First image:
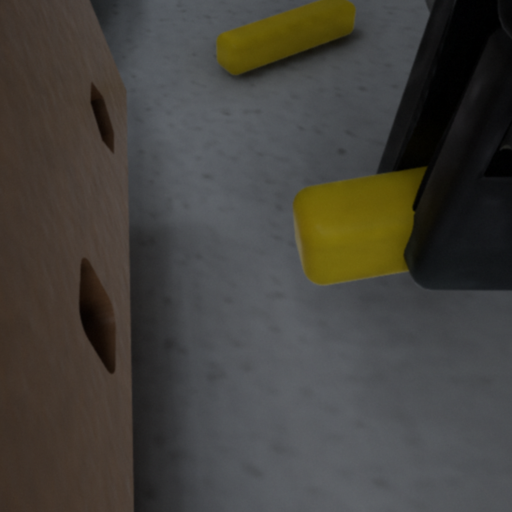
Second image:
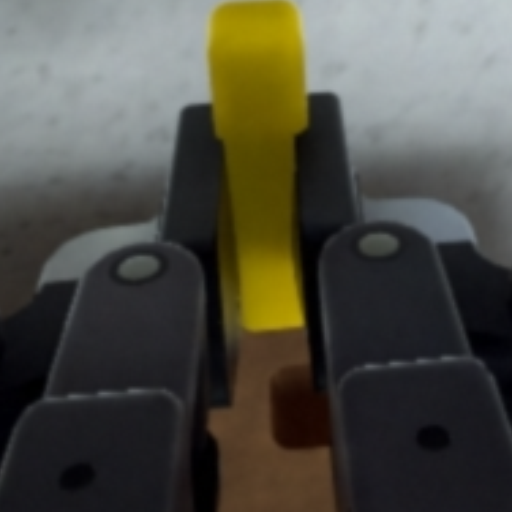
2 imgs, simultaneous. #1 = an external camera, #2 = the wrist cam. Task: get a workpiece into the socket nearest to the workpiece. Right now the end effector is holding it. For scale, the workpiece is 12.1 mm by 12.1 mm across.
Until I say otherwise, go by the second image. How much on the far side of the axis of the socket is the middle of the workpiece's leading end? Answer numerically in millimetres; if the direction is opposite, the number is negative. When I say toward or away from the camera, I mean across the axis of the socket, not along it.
-0.2
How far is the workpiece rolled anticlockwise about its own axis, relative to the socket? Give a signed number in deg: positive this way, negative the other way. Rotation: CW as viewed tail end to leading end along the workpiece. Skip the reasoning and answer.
0
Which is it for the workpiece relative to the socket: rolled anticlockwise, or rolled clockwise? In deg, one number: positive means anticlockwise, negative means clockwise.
0
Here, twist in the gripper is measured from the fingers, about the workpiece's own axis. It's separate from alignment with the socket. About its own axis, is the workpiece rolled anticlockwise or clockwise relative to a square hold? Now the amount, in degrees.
0°
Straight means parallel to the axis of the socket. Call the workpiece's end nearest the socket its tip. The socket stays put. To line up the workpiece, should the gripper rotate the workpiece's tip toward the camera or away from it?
Rotate the tip 7° away from the camera.
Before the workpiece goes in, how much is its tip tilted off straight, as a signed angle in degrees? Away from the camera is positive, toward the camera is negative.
-7°
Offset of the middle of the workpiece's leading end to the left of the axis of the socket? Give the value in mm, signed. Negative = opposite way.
5.1
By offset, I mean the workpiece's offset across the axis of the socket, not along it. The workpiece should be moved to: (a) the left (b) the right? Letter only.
b
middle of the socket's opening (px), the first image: [98, 315]
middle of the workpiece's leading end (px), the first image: [297, 239]
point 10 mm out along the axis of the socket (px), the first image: [164, 299]
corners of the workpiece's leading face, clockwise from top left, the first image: [288, 184], [302, 237], [307, 293], [293, 240]
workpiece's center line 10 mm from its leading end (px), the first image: [365, 227]
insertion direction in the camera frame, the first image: [-0.96, 0.24, 0.12]
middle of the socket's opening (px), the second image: [312, 404]
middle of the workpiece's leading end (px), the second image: [275, 303]
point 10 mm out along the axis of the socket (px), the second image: [311, 372]
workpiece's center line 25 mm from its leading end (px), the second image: [266, 181]
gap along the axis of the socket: 30.6 mm
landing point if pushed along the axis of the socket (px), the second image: [282, 408]
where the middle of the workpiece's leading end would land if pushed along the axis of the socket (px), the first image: [98, 289]
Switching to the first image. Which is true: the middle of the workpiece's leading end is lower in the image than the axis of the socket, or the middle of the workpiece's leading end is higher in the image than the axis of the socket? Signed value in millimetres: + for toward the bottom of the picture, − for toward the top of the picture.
-3.8
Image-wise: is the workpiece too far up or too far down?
Too far up
